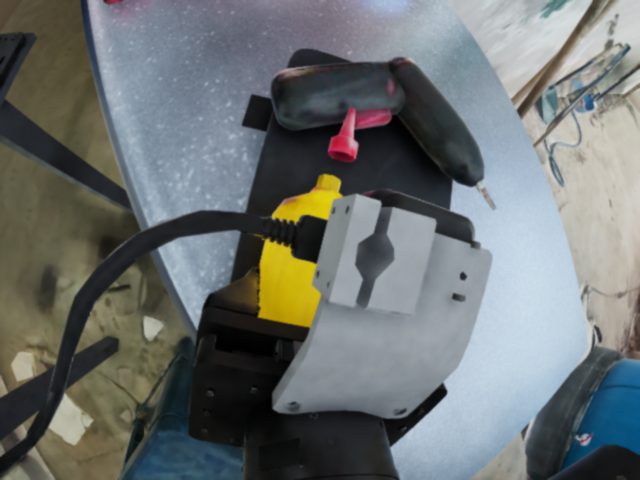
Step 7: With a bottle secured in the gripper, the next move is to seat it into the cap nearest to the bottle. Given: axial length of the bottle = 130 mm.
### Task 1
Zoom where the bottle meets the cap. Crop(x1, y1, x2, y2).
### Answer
crop(260, 110, 390, 240)
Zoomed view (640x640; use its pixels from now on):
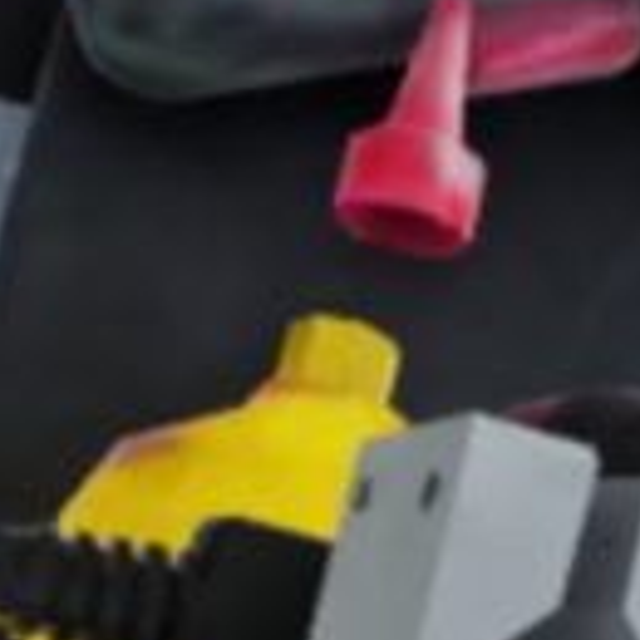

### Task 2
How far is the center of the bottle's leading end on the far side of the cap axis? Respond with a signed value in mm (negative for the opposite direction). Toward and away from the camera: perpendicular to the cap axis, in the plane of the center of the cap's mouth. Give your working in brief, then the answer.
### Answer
Leading end at [344, 342], cap at [400, 227]
Gap along the axis ≈ 19.3 mm
Pushed straight in, it lands at [379, 212]
Its miss has a component of 9.8 px closer to the camera
Scale that way ≈ 2.37 px/mm
Offset = 9.8 / 2.37 = 4.1 mm
Answer: -4.1

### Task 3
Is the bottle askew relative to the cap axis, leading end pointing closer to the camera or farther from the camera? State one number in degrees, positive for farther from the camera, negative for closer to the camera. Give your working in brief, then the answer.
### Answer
If it were straight, the bottle would be seen about 75° from end-on
It's seen about 67° from end-on
Its tail end leans 75 - 67 = 8° closer to the camera, so its leading end points farther from the camera
Answer: +8
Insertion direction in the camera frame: [0.25, -0.97, 0.06]
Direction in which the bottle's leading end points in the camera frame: [0.24, -0.95, 0.20]
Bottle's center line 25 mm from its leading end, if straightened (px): [297, 518]
